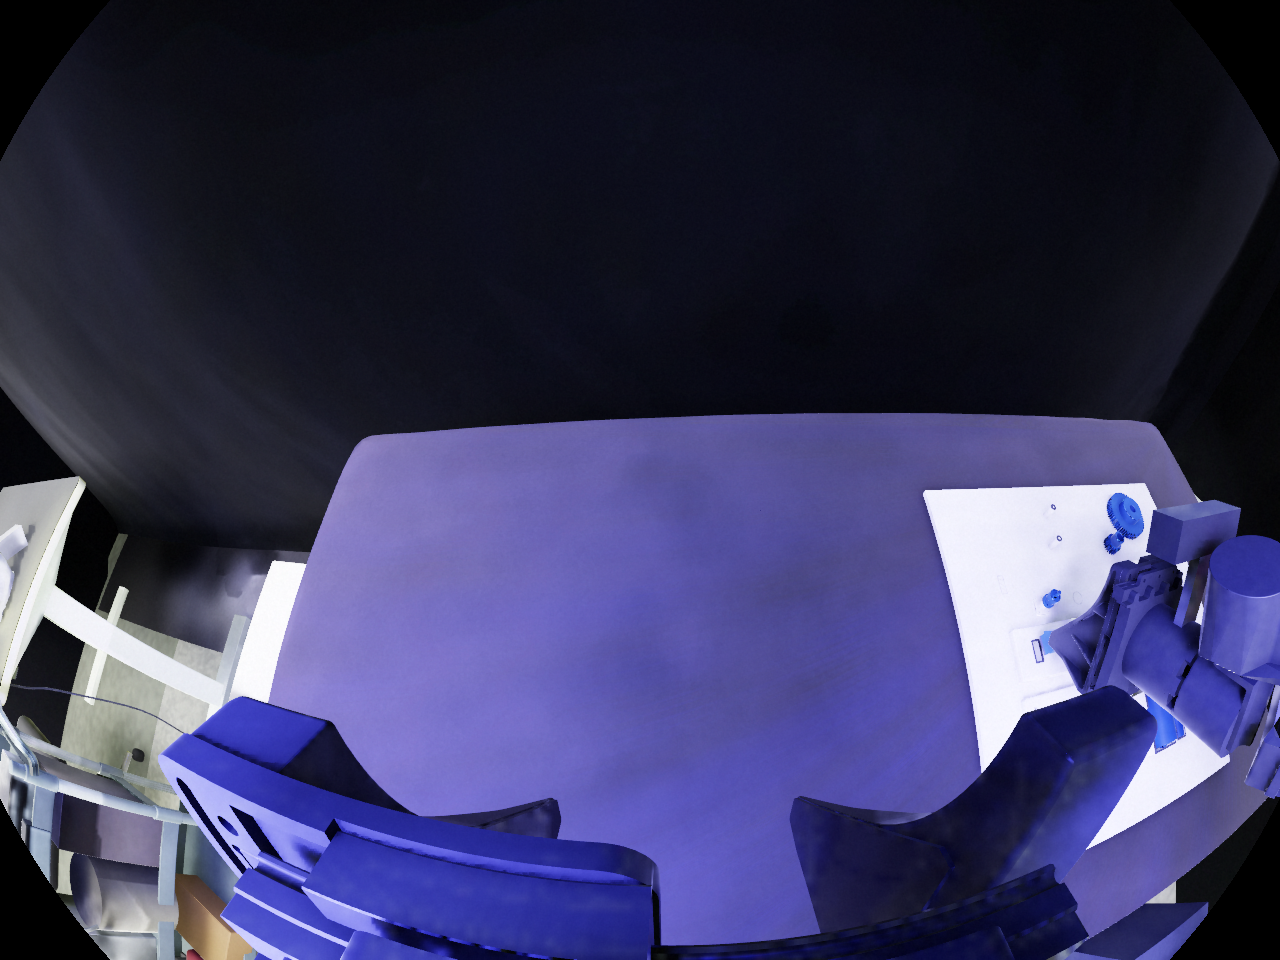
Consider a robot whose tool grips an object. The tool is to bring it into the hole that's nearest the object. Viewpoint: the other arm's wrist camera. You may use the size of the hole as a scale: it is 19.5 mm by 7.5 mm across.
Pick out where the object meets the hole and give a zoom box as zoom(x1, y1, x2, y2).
zoom(990, 610, 1090, 710)
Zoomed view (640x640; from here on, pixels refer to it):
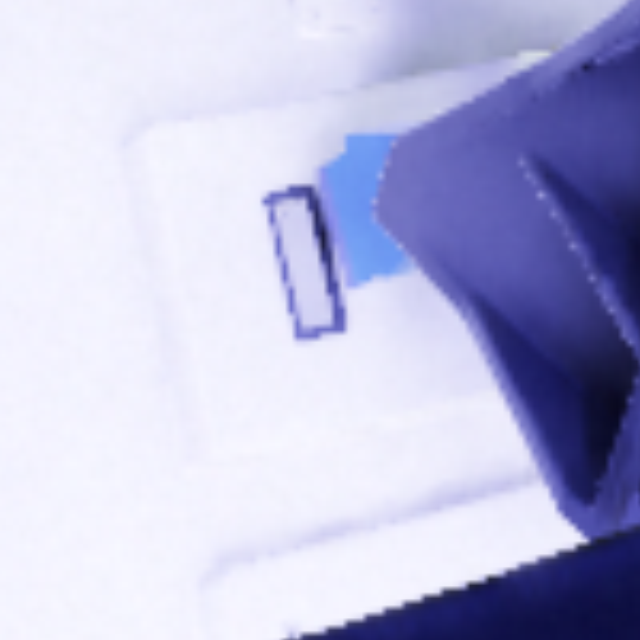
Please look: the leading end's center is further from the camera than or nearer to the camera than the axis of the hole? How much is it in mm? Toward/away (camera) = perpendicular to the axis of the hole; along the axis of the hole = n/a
Nearer, 1 mm
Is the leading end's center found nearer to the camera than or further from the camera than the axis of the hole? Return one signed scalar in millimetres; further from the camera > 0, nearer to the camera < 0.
-1
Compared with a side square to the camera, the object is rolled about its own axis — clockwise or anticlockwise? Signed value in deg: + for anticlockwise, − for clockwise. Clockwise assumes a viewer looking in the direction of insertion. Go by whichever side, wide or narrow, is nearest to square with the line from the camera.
-11
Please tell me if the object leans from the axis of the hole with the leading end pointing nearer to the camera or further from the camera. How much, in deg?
0 deg
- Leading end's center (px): [347, 226]
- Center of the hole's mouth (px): [305, 262]
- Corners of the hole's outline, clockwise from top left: [272, 202], [309, 195], [338, 321], [301, 329]
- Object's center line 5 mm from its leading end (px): [368, 214]
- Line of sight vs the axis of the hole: 41 deg
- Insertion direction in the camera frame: [0.09, 0.59, 0.80]
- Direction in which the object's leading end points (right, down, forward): [0.08, 0.59, 0.80]
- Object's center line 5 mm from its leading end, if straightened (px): [367, 213]
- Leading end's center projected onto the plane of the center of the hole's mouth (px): [297, 257]
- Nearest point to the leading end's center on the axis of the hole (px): [356, 231]
